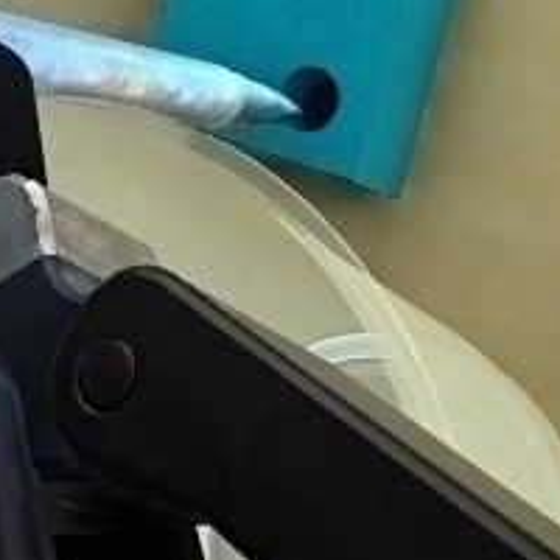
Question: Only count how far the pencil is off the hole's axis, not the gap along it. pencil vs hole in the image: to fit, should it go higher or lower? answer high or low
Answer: high
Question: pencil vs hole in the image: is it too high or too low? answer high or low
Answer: low
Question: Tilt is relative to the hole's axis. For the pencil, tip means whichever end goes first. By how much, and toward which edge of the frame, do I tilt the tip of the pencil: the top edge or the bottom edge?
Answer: 5° toward the bottom edge
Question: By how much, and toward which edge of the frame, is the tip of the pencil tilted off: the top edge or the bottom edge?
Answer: 5° toward the top edge
